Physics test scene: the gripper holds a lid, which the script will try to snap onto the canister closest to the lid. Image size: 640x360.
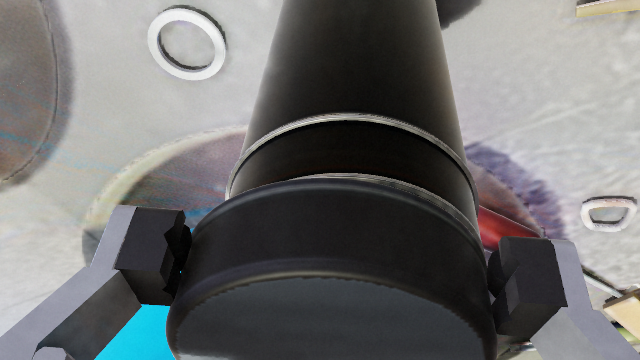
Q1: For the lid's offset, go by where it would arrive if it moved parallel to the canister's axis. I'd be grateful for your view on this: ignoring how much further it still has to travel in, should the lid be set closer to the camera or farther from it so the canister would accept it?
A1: farther

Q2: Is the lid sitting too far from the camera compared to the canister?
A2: No

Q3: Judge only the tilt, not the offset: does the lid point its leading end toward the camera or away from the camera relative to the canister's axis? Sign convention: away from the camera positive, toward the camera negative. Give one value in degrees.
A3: -0.7

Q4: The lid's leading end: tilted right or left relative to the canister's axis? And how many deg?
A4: left, 0.8 degrees
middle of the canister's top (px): x=347, y=272
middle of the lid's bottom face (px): x=332, y=282
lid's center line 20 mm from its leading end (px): x=329, y=349
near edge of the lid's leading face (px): x=337, y=177
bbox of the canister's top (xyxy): [215, 176, 486, 339]
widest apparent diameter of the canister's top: 271 px
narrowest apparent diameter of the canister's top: 163 px
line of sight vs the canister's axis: 54.5 degrees
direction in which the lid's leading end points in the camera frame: [0.07, -0.71, 0.70]
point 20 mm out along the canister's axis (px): x=344, y=333
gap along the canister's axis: 8.0 mm
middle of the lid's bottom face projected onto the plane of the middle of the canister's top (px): x=334, y=259
